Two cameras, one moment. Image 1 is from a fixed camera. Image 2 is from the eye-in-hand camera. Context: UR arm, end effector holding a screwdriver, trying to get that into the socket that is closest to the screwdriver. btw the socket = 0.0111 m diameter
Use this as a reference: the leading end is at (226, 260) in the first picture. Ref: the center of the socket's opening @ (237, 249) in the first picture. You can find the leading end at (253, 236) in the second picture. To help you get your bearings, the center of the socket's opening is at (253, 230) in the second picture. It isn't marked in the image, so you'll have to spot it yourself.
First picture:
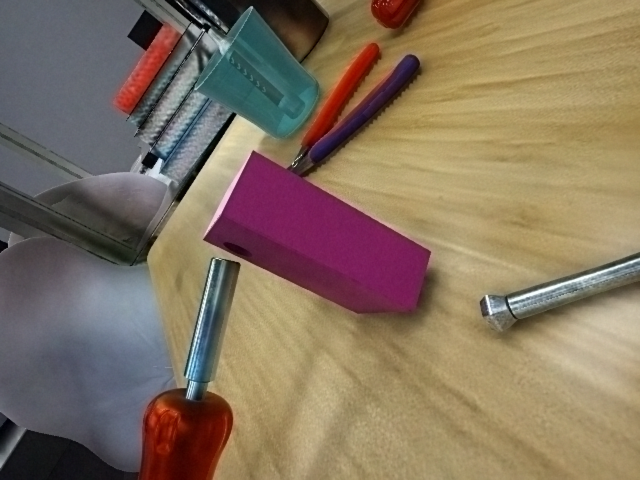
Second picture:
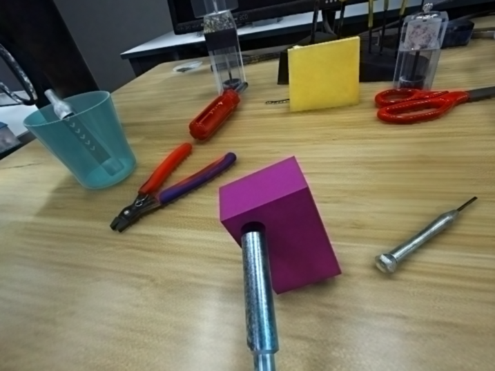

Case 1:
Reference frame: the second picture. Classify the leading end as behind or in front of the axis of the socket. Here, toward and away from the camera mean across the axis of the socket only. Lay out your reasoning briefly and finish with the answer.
The second picture: leading end at (253, 236), socket at (253, 230)
The first picture: leading end at (226, 260), socket at (237, 249)
Let g be the gap along the axis, d the offset away from the second picture's camera, and s the offset to the right in the second picture
s ≈ -0.2 mm
In the second picture it looks 2.5 mm out along the axis: 0.75 g + 0.66 d = 2.5
In the first picture it looks -2.0 mm across the axis (right is positive): 0.91 d + 0.42 s = -2.0
Solving: g = 5.2 mm, d = -2.1 mm
Answer: in front
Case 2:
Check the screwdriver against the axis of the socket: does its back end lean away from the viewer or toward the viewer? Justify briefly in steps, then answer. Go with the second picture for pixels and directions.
If it were straight, the screwdriver would be seen about 50° from end-on
It's seen about 65° from end-on
Its back end leans 65 - 50 = 15° away from the viewer, so its leading end points toward the viewer
Answer: away
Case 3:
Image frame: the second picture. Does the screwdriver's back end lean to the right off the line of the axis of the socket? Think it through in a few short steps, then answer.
Leading end at (253, 236)
30 mm back along its center line: (260, 316)
If it were straight, that would be at (264, 308)
The difference has a component of 5.8 px to the left
At about 3.0 px/mm, that's 5.8 / 3.0 = 1.9 mm
Its back end leans asin(1.9 / 30) = 4° that way, so its leading end points to the right
Answer: no
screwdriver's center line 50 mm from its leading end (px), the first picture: (192, 407)
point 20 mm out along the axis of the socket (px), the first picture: (213, 302)
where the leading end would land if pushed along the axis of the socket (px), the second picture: (252, 227)
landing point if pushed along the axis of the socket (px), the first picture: (232, 246)
